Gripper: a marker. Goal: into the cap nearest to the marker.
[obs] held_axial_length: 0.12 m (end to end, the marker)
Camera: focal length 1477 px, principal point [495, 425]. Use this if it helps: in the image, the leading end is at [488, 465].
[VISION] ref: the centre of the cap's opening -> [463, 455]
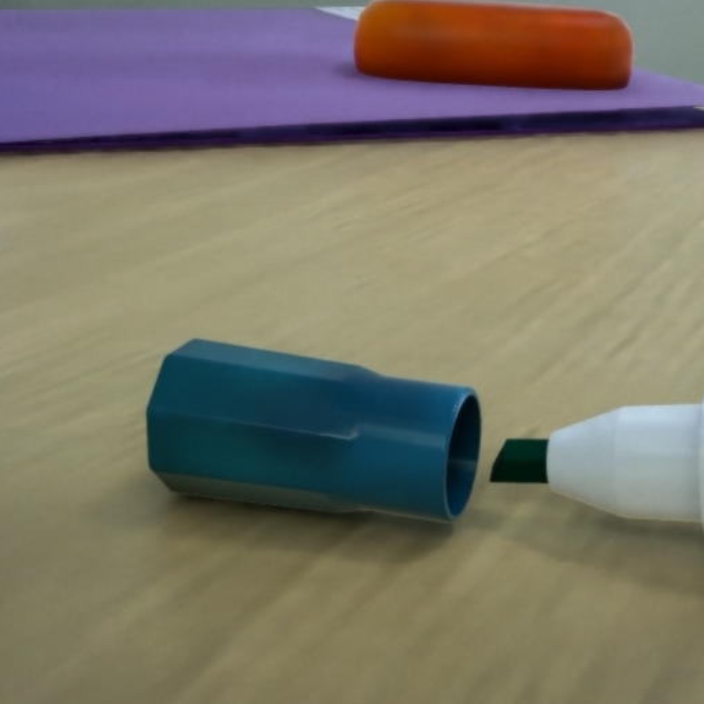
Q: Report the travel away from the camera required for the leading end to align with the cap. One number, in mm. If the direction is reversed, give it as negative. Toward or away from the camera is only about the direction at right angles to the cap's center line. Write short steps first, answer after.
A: Leading end at [488, 465], cap at [463, 455]
Gap along the axis ≈ 0.9 mm
Pushed straight in, it lands at [480, 464]
Its miss has a component of 17.7 px away from the camera
Scale that way ≈ 2.22 px/mm
Offset = 17.7 / 2.22 = 8.0 mm
=> -8.0

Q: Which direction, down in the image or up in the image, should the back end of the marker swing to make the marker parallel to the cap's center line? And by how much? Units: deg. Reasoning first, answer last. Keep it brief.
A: Leading end at [488, 465]
20 mm back along its center line: [667, 467]
If it were straight, that would be at [666, 491]
The difference has a component of 23.5 px up in the image
At about 9.27 px/mm, that's 23.5 / 9.27 = 2.5 mm
Its back end leans asin(2.5 / 20) = 7° that way, so its leading end points down in the image
=> 7 degrees down

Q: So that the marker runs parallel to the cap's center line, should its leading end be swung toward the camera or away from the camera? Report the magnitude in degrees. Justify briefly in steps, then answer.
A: If it were straight, the marker would be seen about 77° from end-on
It's seen about 74° from end-on
Its back end leans 77 - 74 = 3° toward the camera, so its leading end points away from the camera
=> 3 degrees toward
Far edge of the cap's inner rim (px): [477, 457]
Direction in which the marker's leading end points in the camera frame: [-0.96, 0.00, 0.26]
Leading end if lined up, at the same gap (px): [472, 456]
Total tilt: 8 degrees
